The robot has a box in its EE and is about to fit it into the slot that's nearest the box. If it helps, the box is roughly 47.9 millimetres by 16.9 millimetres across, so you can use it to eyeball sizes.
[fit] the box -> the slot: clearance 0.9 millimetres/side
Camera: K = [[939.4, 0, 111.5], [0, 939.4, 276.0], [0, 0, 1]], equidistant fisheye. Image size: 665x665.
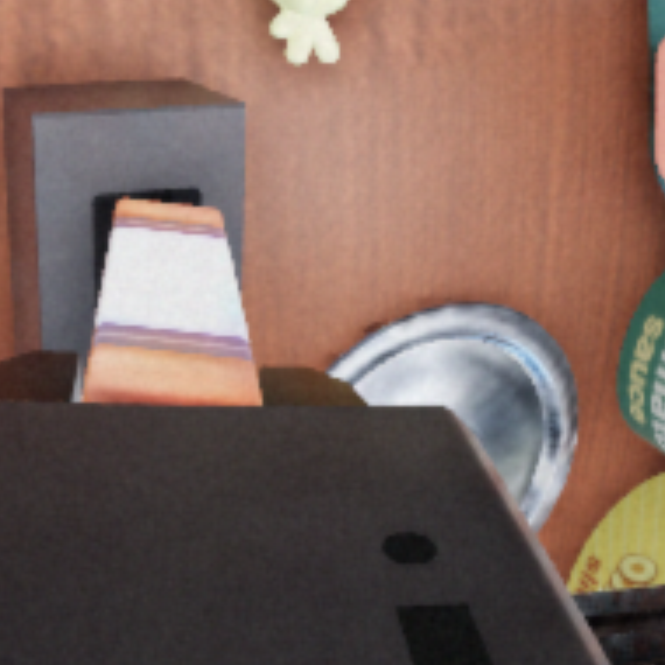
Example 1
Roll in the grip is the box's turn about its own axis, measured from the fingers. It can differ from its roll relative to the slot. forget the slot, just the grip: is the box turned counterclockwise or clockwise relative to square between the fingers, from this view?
clockwise
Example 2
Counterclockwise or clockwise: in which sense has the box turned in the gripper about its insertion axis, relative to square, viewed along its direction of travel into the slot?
Clockwise
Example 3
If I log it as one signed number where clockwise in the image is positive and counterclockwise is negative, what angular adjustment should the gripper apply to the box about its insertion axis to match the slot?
-7°
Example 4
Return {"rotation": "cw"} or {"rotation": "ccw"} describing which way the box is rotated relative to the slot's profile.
{"rotation": "cw"}
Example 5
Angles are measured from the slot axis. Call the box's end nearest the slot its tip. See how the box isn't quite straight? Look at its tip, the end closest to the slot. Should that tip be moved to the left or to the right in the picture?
Left
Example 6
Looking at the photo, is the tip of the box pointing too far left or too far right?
It's pointing too far right.
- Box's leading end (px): (152, 338)
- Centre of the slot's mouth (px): (148, 330)
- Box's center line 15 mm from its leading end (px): (151, 376)
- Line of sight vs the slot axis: 27°
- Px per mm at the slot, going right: 5.6
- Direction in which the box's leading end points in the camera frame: [0.05, -0.33, 0.94]
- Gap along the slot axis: 4.1 mm
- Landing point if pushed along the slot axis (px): (146, 329)
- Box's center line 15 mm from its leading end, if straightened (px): (179, 374)
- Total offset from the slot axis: 0.5 mm
